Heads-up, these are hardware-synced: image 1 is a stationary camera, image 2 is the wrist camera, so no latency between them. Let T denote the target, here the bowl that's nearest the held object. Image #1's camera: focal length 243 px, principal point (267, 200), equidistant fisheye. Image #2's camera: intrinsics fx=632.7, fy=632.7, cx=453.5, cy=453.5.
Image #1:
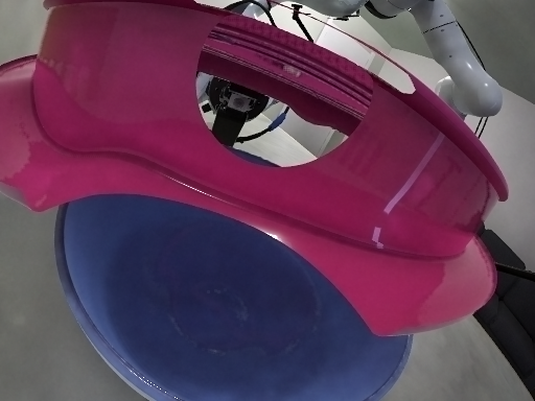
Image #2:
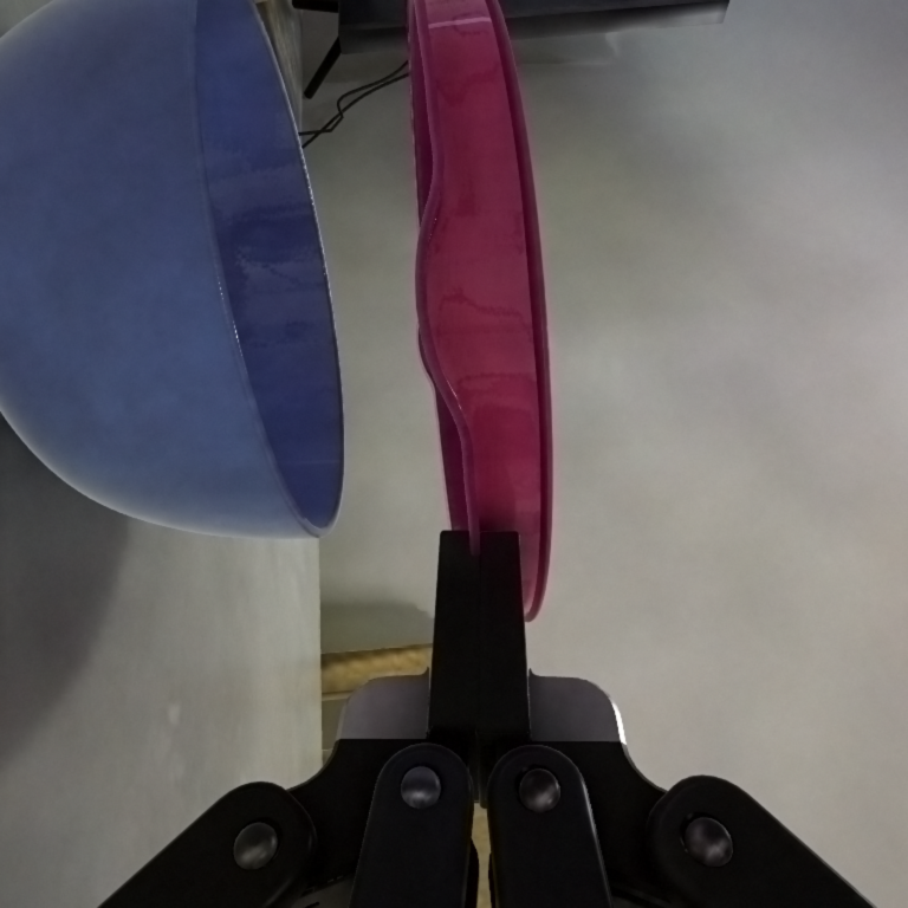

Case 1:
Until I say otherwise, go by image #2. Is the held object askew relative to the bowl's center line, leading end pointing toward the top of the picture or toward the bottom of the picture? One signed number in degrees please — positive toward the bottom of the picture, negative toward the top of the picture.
-2
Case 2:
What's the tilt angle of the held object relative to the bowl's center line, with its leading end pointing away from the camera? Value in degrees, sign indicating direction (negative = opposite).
0
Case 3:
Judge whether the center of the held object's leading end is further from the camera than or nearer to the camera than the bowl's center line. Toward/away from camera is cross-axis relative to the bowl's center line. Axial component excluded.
Nearer
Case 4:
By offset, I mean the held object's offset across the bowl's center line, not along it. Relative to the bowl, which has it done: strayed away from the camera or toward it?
toward
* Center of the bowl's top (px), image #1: (267, 220)
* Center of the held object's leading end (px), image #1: (263, 122)
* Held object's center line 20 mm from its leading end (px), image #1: (284, 75)
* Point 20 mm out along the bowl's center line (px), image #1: (291, 177)
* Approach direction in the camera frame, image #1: [-0.42, 0.80, 0.43]
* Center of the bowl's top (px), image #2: (296, 277)
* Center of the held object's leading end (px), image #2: (416, 336)
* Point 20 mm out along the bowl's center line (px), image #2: (366, 269)
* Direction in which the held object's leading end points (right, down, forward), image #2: [-0.99, 0.10, -0.04]
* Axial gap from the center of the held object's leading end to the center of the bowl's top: 3.18 cm
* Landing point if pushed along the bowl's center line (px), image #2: (303, 350)
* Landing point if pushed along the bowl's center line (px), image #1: (233, 188)
